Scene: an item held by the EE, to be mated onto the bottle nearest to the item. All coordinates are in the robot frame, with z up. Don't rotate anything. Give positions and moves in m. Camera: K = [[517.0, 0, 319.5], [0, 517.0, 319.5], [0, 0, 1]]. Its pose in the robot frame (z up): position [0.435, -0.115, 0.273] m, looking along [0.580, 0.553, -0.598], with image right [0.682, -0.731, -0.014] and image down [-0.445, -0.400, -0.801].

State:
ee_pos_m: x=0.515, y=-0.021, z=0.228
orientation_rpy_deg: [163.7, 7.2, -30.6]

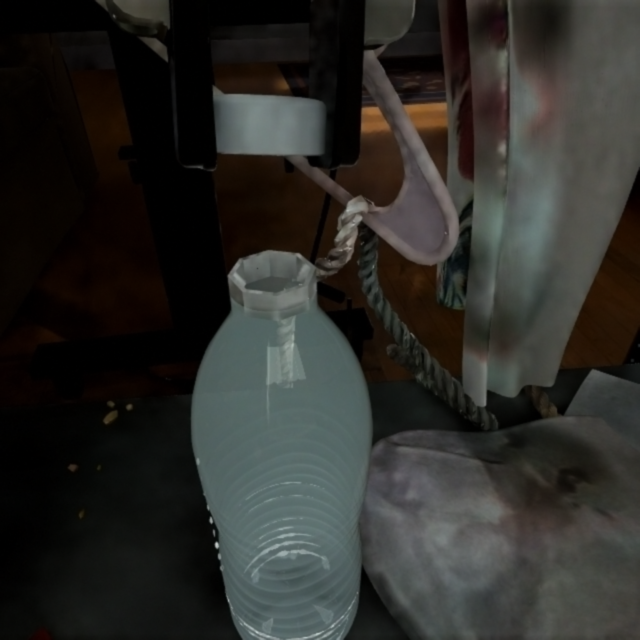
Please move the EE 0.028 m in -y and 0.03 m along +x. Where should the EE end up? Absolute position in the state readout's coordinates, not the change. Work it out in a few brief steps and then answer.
Now at x=0.515, y=-0.021, z=0.228
Move by x=0.030, y=-0.028, z=0.000
x: 0.515 + 0.030 = 0.545
y: -0.021 - 0.028 = -0.049
z: 0.228 + 0.000 = 0.228
Final answer: x=0.545, y=-0.049, z=0.228
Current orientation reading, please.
[163.7, 7.2, -30.6]
